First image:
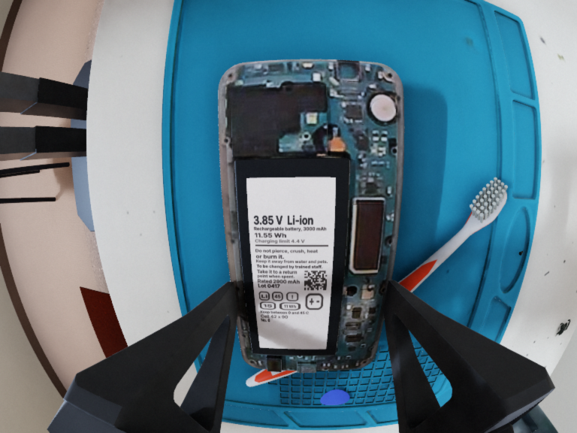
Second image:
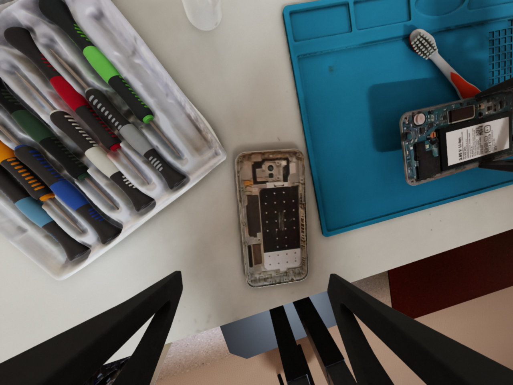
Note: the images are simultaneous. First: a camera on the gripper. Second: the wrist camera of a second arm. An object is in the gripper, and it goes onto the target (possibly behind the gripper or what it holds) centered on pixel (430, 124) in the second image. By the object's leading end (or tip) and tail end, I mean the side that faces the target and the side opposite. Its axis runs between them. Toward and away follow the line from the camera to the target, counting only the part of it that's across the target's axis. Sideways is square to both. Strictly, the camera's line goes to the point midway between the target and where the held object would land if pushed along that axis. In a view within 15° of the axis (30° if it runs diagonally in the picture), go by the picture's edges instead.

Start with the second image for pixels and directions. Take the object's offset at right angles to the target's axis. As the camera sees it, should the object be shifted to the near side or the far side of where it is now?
the near side

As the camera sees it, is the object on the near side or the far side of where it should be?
the far side

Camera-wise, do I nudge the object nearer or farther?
nearer

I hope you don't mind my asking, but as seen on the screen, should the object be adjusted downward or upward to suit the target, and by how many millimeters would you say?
Upward, 18.0 mm

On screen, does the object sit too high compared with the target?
No

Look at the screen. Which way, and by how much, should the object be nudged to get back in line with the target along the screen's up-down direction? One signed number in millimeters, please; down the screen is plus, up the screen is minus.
-18.0 mm

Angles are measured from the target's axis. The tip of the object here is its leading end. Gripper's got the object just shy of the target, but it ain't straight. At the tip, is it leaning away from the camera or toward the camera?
Toward

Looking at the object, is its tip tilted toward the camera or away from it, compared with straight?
toward
